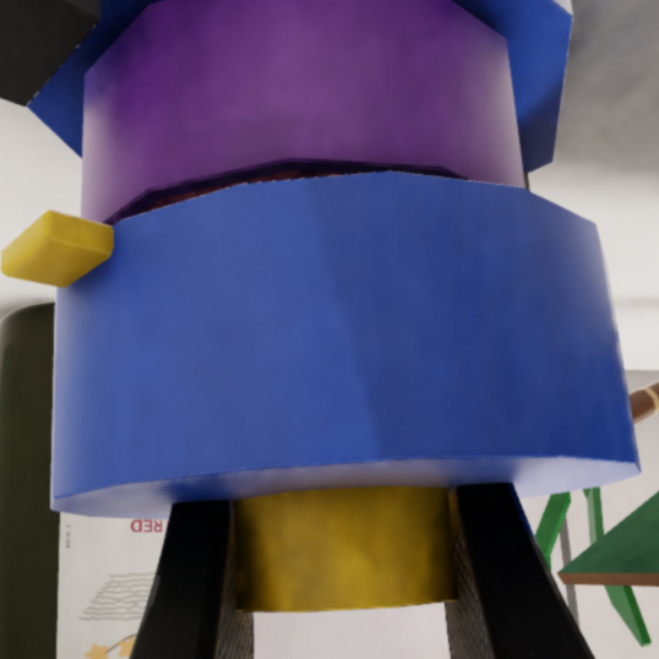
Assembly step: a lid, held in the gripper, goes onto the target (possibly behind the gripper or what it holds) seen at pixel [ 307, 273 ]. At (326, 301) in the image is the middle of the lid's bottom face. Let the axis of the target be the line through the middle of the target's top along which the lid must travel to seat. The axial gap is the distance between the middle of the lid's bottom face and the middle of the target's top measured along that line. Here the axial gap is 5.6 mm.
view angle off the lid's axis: 71°
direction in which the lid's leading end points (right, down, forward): [-0.05, -0.97, 0.24]
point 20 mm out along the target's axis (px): (314, 411)
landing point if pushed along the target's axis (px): (324, 263)
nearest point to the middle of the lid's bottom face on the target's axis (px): (309, 310)
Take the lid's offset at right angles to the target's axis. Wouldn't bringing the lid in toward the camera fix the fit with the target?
No
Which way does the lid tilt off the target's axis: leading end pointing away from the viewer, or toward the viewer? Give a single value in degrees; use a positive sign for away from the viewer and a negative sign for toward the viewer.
0
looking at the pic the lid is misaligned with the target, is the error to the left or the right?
to the right
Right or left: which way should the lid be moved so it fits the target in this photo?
left
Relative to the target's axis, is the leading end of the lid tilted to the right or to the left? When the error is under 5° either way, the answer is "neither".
neither
